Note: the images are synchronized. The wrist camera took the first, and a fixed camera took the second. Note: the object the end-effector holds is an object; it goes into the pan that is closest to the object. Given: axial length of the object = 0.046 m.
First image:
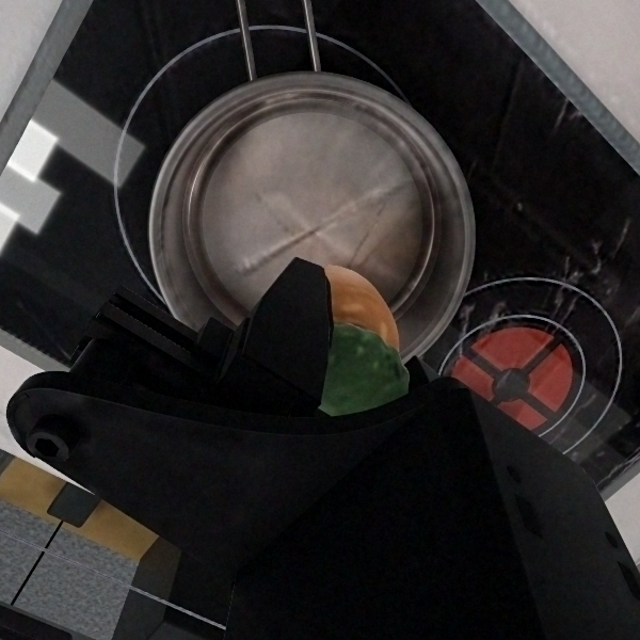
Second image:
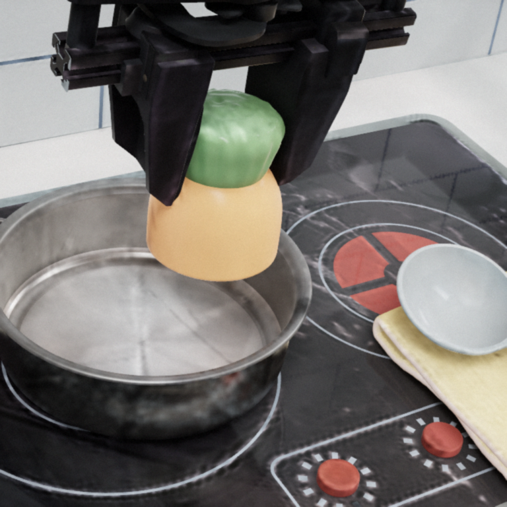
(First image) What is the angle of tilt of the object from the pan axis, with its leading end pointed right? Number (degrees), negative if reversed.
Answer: -4
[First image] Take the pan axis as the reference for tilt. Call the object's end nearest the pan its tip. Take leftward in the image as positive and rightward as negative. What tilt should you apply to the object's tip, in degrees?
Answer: -4°
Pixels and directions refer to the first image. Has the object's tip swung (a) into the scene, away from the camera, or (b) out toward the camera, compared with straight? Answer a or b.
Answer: a
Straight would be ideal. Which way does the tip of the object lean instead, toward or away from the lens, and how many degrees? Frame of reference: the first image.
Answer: Away from the lens, 2°
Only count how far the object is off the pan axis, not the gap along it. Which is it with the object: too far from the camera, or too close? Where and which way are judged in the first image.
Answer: Too far from the camera, 17.9 mm.
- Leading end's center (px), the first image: (325, 328)
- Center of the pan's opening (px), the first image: (312, 254)
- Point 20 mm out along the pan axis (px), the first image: (313, 275)
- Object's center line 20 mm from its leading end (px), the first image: (333, 356)
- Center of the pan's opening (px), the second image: (147, 272)
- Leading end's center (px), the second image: (211, 245)
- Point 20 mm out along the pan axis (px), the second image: (151, 216)
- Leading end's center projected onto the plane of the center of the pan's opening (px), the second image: (207, 285)
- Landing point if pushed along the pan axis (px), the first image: (324, 309)
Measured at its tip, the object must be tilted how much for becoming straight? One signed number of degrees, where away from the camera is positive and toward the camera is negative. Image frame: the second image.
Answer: +4°
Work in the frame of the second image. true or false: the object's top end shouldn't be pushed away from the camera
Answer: true
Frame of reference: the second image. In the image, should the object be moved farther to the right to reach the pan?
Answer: No
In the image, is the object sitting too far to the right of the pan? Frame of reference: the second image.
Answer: Yes
